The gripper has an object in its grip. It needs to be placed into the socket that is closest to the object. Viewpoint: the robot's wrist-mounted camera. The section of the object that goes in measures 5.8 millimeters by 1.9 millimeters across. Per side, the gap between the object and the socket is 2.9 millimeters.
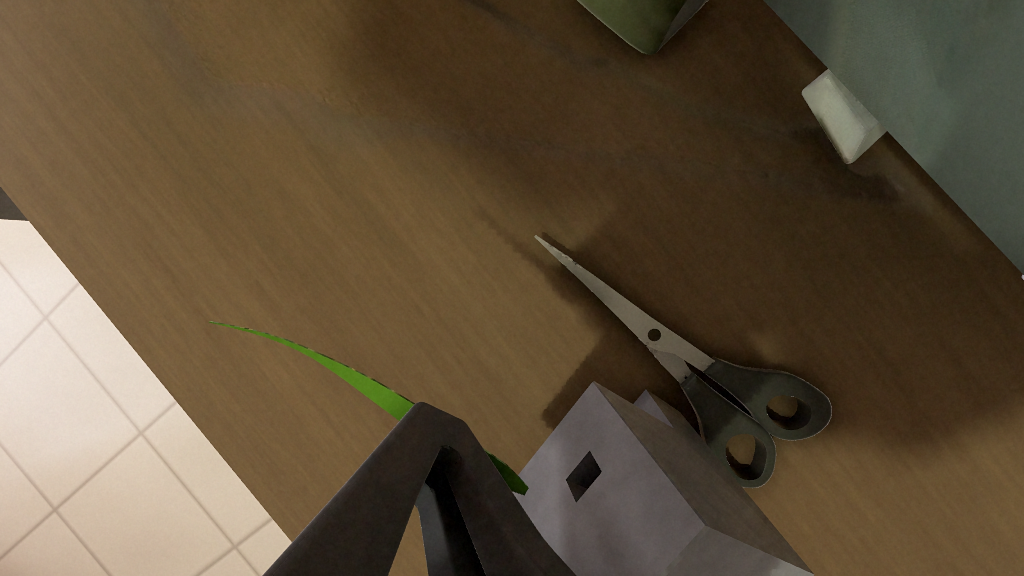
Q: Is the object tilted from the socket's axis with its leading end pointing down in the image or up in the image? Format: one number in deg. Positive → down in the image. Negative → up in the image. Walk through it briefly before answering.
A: Leading end at [525, 490]
50 mm back along its center line: [357, 384]
If it were straight, that would be at [336, 416]
The difference has a component of 37.6 px up in the image
At about 5.03 px/mm, that's 37.6 / 5.03 = 7.5 mm
Its back end leans asin(7.5 / 50) = 9° that way, so its leading end points down in the image
Answer: 9
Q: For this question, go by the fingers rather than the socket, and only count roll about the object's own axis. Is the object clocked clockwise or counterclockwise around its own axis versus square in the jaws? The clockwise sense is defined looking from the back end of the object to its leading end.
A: Counterclockwise
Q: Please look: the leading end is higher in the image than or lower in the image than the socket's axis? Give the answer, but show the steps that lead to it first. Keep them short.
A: Leading end at [525, 490], socket at [583, 475]
Gap along the axis ≈ 17.2 mm
Pushed straight in, it lands at [574, 508]
Its miss has a component of 34.3 px down in the image
Scale that way ≈ 4.03 px/mm
Offset = 34.3 / 4.03 = 8.5 mm
Answer: Lower
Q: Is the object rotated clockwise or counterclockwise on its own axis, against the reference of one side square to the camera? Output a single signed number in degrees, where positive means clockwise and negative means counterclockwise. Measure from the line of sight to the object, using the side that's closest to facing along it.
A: 13
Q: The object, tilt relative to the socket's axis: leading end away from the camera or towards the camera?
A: Towards
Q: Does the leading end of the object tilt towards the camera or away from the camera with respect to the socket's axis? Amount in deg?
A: Towards, 14 deg
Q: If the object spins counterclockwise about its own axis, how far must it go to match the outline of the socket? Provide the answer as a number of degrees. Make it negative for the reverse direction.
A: -21
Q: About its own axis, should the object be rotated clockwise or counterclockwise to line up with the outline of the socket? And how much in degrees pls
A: Clockwise, 21 deg
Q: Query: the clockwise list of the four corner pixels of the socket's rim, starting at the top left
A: [589, 450], [602, 471], [576, 502], [565, 479]
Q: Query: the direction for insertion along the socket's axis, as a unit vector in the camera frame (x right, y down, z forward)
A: [0.78, 0.51, 0.36]
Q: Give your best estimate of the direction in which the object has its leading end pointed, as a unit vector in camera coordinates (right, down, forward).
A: [0.82, 0.57, 0.09]
